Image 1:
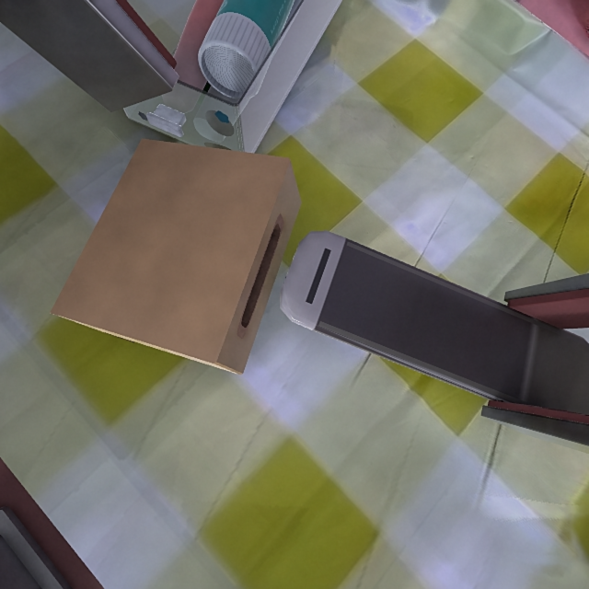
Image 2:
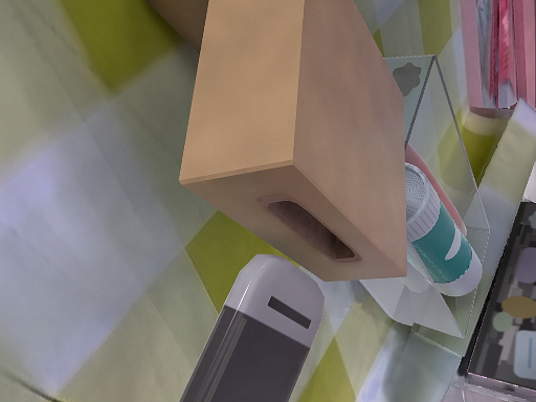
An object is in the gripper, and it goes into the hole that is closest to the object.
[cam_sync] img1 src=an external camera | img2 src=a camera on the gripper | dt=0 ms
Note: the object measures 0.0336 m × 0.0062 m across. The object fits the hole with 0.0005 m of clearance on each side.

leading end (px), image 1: (289, 266)
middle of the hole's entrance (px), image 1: (262, 274)
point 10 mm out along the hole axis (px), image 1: (292, 281)
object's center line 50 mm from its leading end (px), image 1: (425, 322)
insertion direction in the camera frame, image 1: [-0.94, -0.22, 0.26]
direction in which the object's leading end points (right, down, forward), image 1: [-0.93, -0.37, -0.08]
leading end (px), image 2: (297, 269)
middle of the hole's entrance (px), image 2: (315, 233)
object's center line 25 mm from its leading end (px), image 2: (250, 375)
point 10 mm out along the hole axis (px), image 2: (313, 278)
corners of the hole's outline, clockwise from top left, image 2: (261, 204), (294, 199), (359, 256), (331, 259)
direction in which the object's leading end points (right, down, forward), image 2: [0.41, -0.88, 0.24]
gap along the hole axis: 5.4 mm
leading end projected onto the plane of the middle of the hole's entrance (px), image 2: (298, 247)
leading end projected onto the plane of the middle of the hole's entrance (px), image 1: (274, 263)

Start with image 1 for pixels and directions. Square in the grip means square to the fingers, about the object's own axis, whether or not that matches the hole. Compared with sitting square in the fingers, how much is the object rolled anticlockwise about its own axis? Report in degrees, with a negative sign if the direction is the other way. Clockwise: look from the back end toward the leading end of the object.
0

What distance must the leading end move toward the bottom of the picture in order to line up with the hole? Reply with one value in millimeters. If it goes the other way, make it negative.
4.2

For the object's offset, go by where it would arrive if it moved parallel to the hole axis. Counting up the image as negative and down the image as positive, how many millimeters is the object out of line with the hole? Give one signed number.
-4.2 mm

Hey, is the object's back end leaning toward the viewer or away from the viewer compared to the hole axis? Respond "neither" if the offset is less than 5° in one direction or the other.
away

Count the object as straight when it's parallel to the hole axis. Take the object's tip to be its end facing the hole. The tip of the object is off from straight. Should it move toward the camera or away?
away

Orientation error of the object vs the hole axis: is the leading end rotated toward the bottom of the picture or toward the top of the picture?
up

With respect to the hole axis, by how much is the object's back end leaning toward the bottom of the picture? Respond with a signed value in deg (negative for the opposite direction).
10

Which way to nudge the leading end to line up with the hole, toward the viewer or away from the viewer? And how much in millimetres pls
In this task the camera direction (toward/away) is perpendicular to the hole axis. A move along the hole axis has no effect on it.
toward, 9.6 mm

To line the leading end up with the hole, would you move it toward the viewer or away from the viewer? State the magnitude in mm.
toward, 9.6 mm
